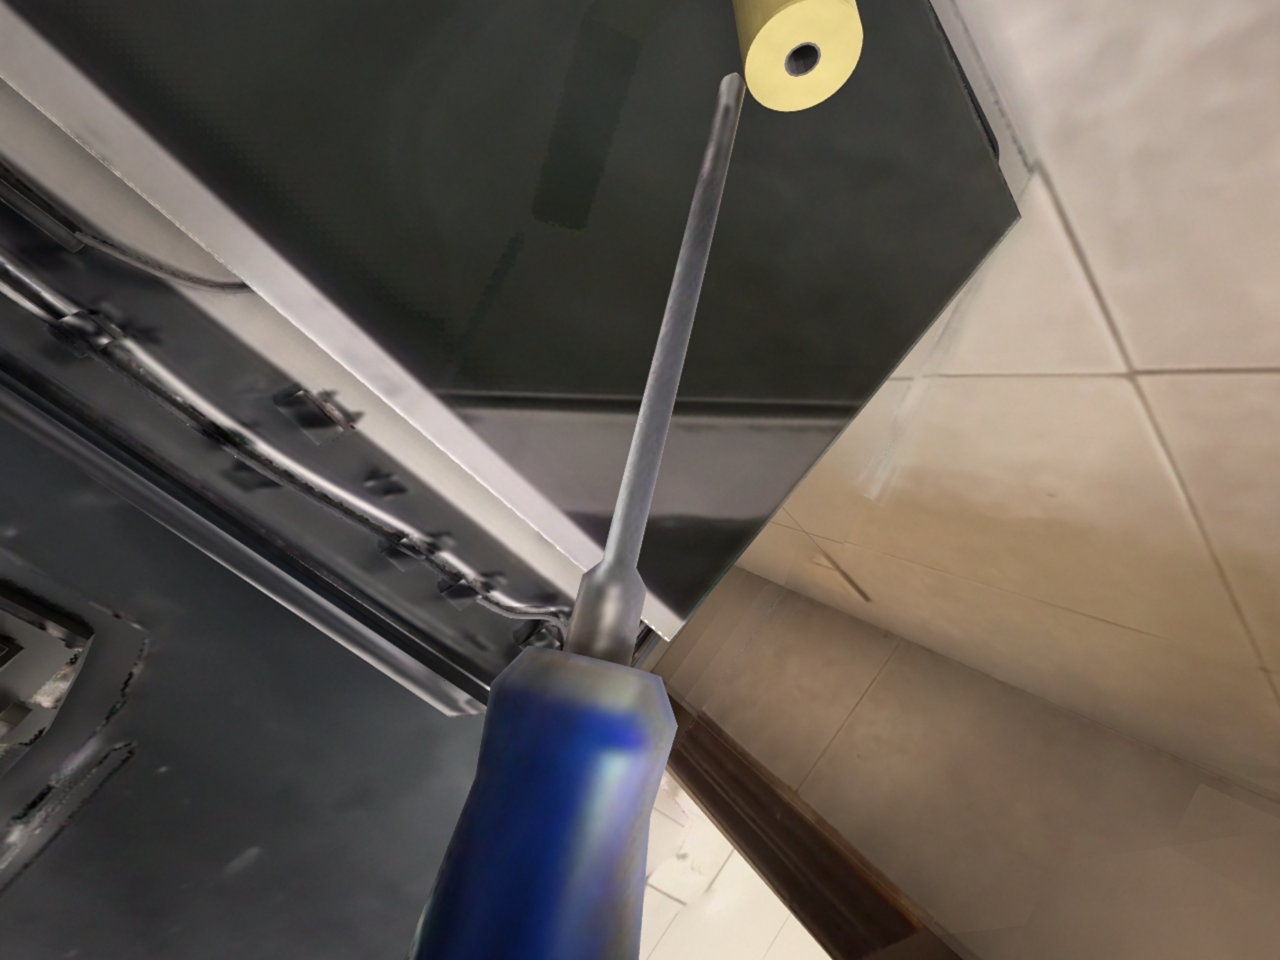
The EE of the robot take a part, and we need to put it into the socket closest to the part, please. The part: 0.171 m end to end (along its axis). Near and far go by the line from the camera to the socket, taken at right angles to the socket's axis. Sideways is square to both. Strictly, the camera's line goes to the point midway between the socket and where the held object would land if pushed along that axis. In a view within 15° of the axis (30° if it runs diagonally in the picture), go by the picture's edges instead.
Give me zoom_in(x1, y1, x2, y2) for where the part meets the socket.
zoom_in(550, 0, 860, 310)
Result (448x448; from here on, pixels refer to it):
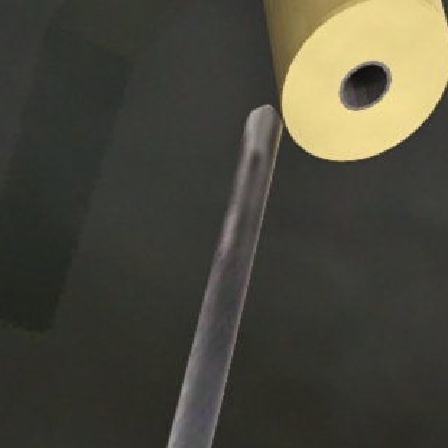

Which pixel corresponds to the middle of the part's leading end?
(268, 105)

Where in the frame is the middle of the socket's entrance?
(364, 86)

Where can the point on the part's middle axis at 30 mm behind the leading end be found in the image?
(218, 333)

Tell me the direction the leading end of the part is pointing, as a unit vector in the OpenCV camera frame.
[0.20, -0.92, 0.34]

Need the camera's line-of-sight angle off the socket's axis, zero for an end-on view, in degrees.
39 degrees

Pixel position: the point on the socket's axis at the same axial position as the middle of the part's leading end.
(372, 121)

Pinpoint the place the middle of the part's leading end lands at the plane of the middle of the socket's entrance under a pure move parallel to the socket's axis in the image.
(263, 69)

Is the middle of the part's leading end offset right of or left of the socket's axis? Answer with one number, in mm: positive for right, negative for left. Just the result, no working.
-9.8

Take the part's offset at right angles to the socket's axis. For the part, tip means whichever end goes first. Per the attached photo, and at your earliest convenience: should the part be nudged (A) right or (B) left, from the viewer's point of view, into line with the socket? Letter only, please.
A

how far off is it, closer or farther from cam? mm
closer, 6.0 mm

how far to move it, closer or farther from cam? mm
farther, 6.0 mm

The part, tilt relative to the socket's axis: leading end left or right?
Right

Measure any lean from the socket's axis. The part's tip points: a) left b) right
b

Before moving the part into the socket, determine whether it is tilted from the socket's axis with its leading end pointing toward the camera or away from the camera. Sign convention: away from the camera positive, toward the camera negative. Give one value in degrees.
+6

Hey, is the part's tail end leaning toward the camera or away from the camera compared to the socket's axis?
Toward

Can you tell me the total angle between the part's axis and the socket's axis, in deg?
15 degrees
